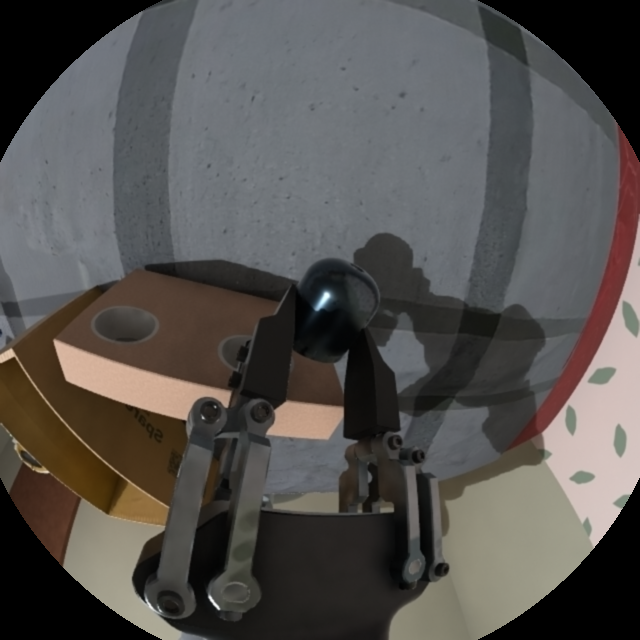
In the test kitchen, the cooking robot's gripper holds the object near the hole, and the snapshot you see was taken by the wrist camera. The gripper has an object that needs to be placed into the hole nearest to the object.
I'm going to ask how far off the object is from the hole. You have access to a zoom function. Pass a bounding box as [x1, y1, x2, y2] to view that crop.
[160, 200, 440, 480]
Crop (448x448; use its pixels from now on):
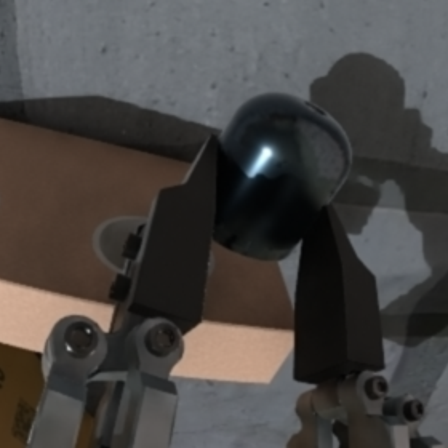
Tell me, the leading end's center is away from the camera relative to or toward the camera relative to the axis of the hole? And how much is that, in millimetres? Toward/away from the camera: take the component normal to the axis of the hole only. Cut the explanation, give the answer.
toward, 2.0 mm
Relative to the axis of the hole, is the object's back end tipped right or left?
right
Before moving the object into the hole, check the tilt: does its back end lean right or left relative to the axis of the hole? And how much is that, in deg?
right, 10 degrees
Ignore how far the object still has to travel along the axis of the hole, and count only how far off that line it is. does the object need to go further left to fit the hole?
yes
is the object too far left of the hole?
no
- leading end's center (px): [240, 222]
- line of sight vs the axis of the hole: 52 degrees
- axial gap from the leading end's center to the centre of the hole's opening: 21.7 mm
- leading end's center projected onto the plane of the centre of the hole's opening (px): [219, 274]
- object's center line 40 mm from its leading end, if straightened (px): [289, 101]
